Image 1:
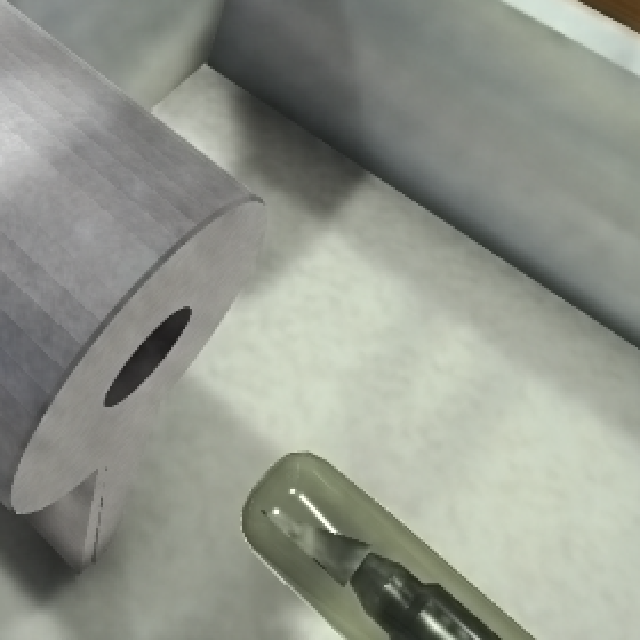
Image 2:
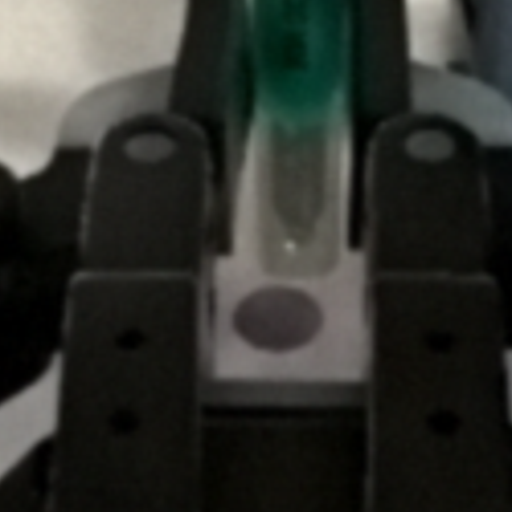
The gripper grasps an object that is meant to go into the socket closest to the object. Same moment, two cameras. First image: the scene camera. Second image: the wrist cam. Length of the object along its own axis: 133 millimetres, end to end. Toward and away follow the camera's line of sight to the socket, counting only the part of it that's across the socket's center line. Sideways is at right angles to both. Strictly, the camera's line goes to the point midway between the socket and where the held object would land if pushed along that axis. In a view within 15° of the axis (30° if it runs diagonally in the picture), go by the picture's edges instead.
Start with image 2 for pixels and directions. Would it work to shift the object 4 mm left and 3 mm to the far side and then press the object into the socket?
Yes. It's already straight, so go ahead.
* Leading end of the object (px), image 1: (261, 478)
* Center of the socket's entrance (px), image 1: (149, 356)
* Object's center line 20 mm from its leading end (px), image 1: (420, 622)
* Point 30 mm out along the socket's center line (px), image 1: (355, 543)
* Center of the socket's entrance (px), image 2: (278, 318)
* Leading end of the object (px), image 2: (298, 272)
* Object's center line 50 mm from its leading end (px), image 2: (299, 68)
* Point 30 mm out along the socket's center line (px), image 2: (275, 215)
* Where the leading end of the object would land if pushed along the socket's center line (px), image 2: (299, 334)
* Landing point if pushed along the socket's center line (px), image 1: (133, 360)
